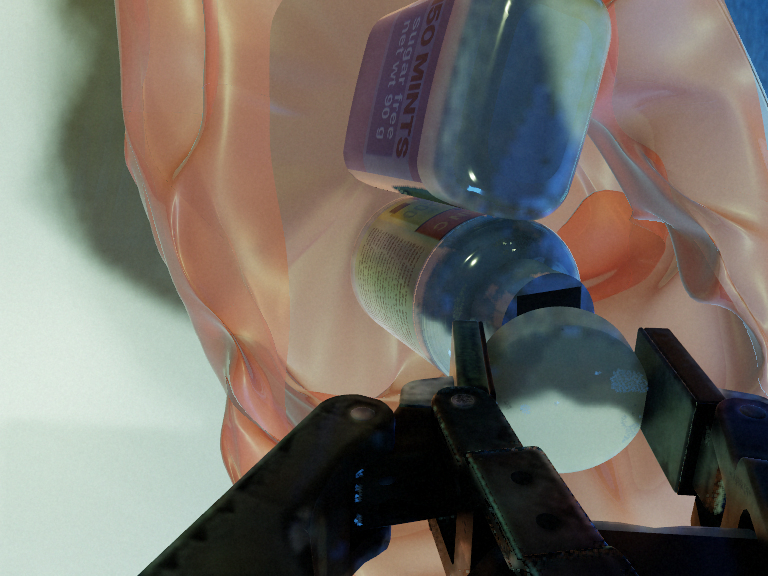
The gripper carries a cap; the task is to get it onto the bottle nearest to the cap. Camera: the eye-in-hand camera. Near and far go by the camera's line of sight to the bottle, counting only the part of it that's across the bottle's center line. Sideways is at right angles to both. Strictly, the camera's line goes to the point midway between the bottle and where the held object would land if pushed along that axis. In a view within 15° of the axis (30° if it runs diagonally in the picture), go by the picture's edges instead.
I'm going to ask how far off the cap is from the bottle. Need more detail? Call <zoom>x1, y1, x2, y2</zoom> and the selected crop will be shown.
<zoom>370, 190, 720, 540</zoom>
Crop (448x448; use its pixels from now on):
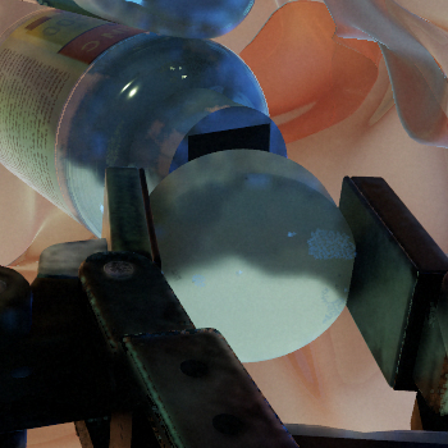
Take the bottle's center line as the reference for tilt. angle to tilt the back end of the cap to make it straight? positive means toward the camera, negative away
-19°
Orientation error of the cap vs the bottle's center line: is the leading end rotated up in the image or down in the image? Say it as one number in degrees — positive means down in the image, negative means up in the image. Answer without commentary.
-19
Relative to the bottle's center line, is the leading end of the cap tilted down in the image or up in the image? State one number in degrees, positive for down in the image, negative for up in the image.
-19
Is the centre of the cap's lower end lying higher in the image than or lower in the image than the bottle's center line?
Lower
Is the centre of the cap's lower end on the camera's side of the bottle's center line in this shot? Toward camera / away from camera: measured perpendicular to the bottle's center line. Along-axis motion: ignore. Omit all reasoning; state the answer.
Yes
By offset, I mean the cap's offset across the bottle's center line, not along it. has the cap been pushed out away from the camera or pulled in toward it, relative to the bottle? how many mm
pulled in toward the camera, 7.9 mm
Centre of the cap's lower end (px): (235, 243)
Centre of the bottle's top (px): (229, 175)
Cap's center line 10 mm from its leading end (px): (245, 270)
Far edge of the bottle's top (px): (277, 202)
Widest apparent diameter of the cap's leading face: 209 px
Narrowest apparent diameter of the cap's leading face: 179 px
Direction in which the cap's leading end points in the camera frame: [0.06, -0.36, 0.93]
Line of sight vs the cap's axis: 30°
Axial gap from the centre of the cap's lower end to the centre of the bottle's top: 20.8 mm
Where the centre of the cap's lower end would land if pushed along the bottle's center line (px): (177, 209)
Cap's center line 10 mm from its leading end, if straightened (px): (268, 262)
